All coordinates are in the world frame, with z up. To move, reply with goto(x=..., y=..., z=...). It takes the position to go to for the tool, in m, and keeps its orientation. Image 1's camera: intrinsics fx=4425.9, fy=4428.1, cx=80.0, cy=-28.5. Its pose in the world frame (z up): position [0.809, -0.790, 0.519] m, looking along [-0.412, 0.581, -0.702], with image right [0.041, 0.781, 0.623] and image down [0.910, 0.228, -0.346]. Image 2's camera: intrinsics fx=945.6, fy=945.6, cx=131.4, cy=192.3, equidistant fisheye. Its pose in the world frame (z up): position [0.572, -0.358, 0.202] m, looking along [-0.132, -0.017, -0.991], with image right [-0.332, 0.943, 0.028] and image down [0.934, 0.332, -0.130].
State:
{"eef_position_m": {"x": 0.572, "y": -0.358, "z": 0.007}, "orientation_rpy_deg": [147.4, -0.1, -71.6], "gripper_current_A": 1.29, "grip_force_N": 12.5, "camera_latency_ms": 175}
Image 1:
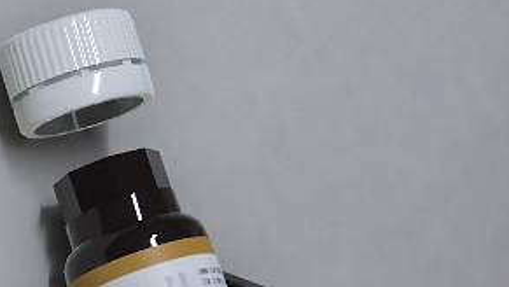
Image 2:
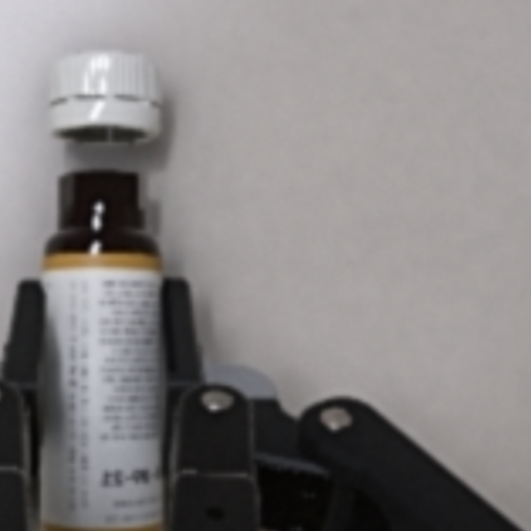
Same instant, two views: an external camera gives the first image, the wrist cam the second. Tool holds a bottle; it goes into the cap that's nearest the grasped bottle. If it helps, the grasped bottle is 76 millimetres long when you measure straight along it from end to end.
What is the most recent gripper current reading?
1.29 A
